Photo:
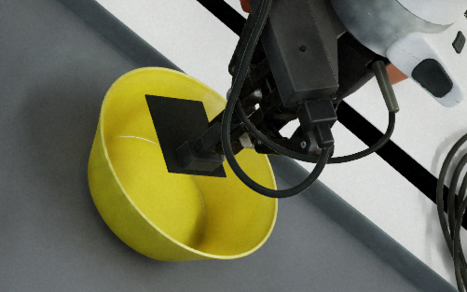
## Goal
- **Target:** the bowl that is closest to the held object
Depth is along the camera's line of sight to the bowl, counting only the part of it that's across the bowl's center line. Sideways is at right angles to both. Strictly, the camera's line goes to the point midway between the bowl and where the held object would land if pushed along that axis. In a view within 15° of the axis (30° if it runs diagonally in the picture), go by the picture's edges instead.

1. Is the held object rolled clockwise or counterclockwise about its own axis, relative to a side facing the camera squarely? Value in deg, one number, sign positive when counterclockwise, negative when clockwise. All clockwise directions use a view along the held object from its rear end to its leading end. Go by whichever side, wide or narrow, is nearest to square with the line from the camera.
-33

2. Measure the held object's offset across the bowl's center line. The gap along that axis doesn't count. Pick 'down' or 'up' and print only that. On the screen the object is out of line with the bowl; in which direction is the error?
up

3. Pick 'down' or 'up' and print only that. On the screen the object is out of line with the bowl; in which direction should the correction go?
down
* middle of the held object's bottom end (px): (185, 136)
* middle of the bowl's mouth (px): (191, 159)
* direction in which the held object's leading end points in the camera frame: [-0.59, 0.50, 0.63]
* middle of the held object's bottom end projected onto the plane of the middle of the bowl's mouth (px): (178, 142)
